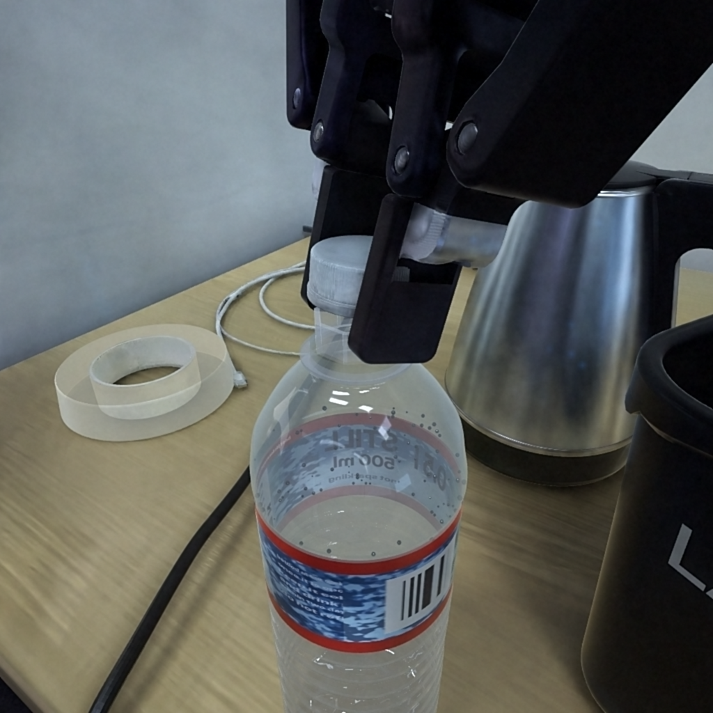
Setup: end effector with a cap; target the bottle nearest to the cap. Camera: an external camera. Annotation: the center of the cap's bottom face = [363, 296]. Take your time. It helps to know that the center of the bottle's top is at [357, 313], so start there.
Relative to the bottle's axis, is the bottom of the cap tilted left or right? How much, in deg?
Left, 3.8 degrees
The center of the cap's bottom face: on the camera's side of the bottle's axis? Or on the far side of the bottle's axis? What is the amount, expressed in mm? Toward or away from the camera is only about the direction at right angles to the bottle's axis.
Far side, 2 mm
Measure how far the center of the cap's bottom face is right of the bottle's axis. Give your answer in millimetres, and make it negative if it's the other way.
2
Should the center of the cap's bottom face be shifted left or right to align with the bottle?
Left
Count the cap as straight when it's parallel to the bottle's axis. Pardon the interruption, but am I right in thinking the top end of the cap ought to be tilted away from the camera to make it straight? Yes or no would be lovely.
No
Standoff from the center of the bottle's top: 4 mm
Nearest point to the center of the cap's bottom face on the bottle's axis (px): [357, 300]
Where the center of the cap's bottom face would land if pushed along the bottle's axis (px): [363, 309]
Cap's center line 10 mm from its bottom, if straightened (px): [363, 259]
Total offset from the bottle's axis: 3 mm
